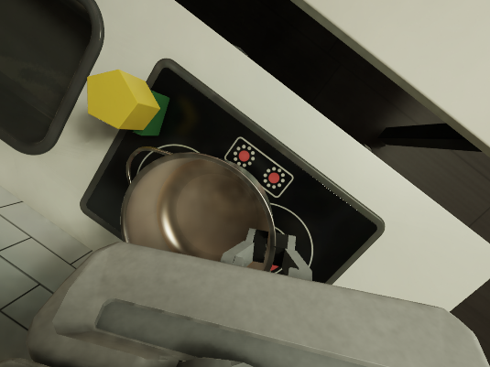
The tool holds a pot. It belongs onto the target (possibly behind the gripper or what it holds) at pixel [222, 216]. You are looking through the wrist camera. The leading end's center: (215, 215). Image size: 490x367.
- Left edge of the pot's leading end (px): (169, 212)
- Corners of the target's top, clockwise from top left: (164, 64), (380, 227), (270, 339), (84, 206)
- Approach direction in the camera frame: [0.12, -0.24, 0.96]

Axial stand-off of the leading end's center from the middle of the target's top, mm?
Hard to tell at this size: roughly 25 to 54 mm. A closer look would settle it.
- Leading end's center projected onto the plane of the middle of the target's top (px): (221, 206)
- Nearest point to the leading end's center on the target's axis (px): (216, 227)

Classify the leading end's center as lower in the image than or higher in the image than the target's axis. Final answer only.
Higher

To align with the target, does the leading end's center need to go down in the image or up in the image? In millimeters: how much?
11.1 mm down

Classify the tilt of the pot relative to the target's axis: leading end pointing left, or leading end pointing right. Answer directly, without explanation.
Right

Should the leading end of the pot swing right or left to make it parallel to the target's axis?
Left
